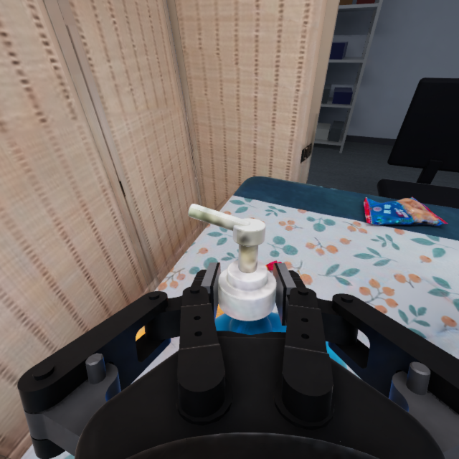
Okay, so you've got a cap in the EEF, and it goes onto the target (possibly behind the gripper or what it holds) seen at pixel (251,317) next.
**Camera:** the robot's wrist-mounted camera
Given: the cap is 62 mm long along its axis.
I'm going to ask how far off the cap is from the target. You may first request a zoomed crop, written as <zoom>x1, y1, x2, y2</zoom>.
<zoom>170, 220, 300, 350</zoom>
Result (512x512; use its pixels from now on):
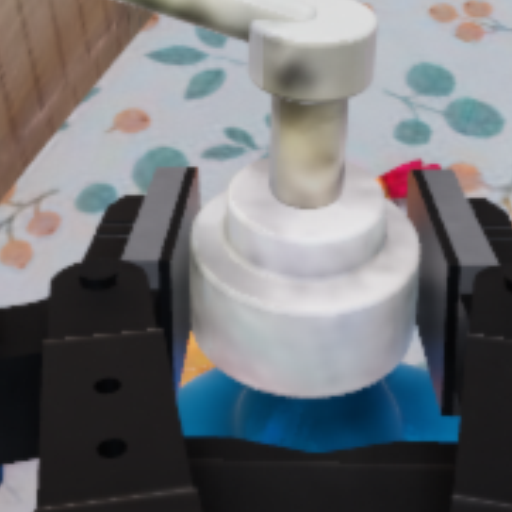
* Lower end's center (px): (300, 317)
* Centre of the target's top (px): (321, 384)
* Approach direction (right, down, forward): [0.02, 0.79, 0.62]
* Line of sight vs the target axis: 32 degrees
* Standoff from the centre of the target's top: 0.019 m
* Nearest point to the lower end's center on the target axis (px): (325, 319)
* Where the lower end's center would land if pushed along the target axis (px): (298, 382)

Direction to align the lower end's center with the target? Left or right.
Right

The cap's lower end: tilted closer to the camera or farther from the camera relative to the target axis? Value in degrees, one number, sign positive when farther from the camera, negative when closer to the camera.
-14

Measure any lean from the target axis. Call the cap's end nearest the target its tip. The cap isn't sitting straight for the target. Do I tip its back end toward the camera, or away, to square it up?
Toward
